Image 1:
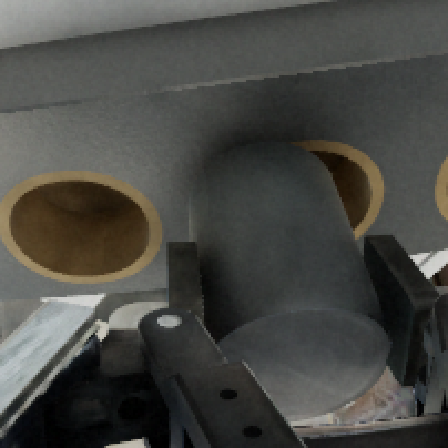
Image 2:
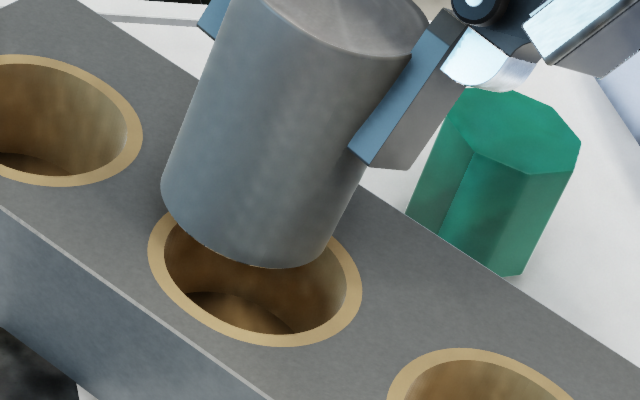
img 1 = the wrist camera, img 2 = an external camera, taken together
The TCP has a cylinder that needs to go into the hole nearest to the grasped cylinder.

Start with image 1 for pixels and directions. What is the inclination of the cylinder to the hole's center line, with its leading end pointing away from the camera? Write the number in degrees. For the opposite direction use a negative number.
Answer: 5.9
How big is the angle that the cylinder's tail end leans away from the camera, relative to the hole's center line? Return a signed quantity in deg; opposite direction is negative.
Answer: -5.9
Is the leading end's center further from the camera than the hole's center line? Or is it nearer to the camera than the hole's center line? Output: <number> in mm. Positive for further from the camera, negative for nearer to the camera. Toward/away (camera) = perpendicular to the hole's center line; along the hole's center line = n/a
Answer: -10
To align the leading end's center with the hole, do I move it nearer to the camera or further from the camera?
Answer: Further
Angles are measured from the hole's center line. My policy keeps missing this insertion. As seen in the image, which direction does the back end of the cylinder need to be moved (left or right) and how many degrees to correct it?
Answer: Left, 2.7 degrees
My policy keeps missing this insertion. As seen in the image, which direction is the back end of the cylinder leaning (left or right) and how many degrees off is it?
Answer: Right, 2.7 degrees
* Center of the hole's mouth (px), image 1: [300, 206]
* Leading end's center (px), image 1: [261, 201]
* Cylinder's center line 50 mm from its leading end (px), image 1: [288, 332]
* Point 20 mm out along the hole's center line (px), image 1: [310, 256]
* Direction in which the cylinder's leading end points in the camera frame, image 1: [-0.01, -0.48, 0.88]
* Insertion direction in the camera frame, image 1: [0.01, -0.58, 0.82]
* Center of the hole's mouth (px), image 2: [256, 267]
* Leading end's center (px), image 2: [243, 211]
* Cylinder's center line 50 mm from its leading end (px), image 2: [320, 42]
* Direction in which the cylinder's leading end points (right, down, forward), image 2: [-0.37, 0.76, 0.53]
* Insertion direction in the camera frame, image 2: [-0.28, 0.75, 0.60]
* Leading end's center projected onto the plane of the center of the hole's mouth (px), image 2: [238, 225]
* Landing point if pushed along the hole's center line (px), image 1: [260, 190]
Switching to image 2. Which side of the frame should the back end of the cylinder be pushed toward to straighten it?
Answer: Left
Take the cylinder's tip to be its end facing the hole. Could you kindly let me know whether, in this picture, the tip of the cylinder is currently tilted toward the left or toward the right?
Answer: The tip is tilted toward the left.
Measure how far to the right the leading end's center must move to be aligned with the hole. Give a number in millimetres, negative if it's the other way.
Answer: 7
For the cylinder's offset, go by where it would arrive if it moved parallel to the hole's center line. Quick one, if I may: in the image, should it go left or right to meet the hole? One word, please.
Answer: right
